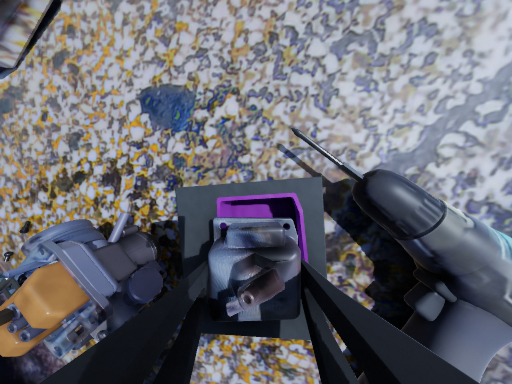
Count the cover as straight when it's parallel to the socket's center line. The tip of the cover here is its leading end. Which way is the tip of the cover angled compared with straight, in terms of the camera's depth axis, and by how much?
Away from the camera, 2.4°
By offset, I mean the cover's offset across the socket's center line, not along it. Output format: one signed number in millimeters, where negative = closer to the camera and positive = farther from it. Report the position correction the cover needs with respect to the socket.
-12
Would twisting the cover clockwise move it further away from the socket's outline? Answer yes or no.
Yes
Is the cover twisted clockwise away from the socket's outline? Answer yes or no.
Yes
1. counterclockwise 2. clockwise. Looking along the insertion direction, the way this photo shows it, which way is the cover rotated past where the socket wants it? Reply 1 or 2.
2
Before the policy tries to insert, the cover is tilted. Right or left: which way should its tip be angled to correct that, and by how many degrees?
Right, 8.0 degrees
